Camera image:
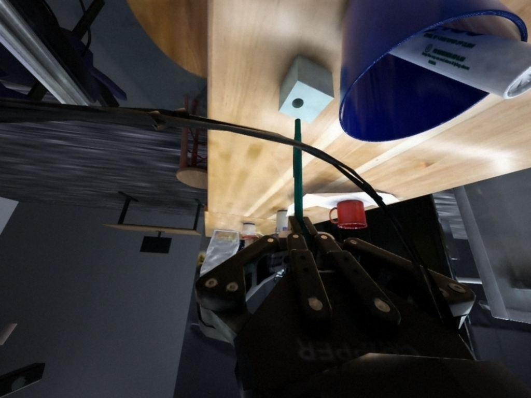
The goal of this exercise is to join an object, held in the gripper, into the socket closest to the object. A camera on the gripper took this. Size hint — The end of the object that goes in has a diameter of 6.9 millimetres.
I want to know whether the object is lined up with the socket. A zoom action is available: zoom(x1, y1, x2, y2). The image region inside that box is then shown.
zoom(260, 70, 360, 170)
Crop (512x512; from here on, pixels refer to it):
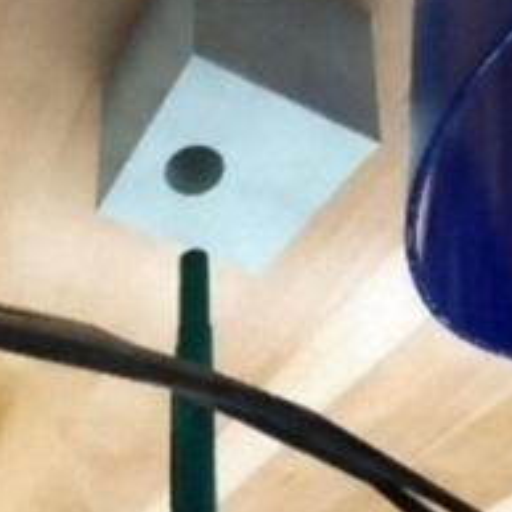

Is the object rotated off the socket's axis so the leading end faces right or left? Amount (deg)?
1° left

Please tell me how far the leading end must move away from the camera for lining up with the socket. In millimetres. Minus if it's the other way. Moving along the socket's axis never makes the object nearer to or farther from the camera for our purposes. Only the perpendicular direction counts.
-1.7

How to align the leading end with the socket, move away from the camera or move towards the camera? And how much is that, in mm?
1.7 mm towards

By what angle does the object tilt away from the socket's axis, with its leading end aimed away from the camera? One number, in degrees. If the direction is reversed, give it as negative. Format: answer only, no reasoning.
-10

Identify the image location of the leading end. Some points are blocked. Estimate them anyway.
[193, 255]

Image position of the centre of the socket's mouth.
[194, 171]

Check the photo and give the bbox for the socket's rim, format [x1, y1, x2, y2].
[164, 145, 224, 195]

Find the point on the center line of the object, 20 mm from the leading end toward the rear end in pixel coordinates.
[194, 347]

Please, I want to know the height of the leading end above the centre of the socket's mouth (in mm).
20.5

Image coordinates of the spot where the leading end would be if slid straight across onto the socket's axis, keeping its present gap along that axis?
[193, 249]

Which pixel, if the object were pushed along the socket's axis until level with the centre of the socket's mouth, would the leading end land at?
[194, 178]
